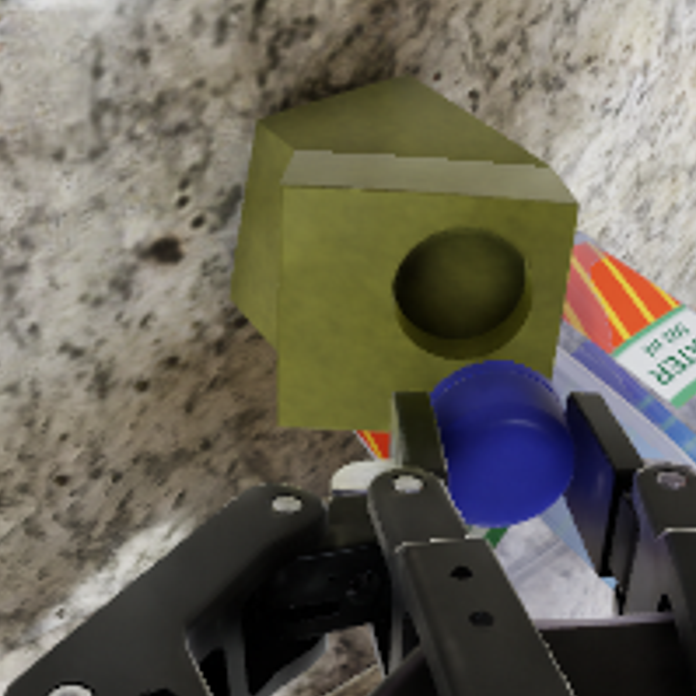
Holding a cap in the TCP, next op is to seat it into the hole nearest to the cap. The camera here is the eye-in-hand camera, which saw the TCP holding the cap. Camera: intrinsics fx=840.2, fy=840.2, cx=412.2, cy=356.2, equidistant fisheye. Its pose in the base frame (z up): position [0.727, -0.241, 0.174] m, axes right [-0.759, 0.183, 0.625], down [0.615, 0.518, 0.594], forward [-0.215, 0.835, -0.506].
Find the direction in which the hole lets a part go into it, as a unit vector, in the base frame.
[-0.44, 0.50, -0.74]

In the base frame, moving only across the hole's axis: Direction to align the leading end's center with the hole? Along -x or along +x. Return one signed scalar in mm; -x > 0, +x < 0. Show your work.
Move right ≈ 0.1 mm, along [-0.86, 0.00, 0.52]
Move to the far side ≈ -18.3 mm, along [0.26, 0.86, 0.43]
x: 0.1 × -0.86 + -18.3 × 0.26 = -4.8 mm
=> 4.8

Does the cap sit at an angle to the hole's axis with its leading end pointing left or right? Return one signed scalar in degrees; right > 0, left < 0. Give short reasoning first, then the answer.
Leading end at (490, 422)
10 mm back along its center line: (497, 451)
If it were straight, that would be at (496, 448)
The difference has a component of 0.4 px right
At about 4.99 px/mm, that's 0.4 / 4.99 = 0.1 mm
Its rear end leans asin(0.1 / 10) = 1° that way, so its leading end points left
=> -1

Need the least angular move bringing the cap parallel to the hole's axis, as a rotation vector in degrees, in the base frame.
[4, 0, -2]

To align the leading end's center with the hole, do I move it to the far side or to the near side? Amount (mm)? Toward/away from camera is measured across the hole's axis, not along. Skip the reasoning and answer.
near side, 18.3 mm

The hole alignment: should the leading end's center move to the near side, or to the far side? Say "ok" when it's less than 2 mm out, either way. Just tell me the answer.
near side
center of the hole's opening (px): (462, 295)
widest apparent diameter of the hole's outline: 142 px
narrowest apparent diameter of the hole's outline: 131 px
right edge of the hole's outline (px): (533, 280)
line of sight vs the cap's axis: 37 degrees
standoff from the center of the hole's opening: 26.1 mm
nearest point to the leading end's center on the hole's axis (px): (474, 346)
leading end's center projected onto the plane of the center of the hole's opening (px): (478, 365)
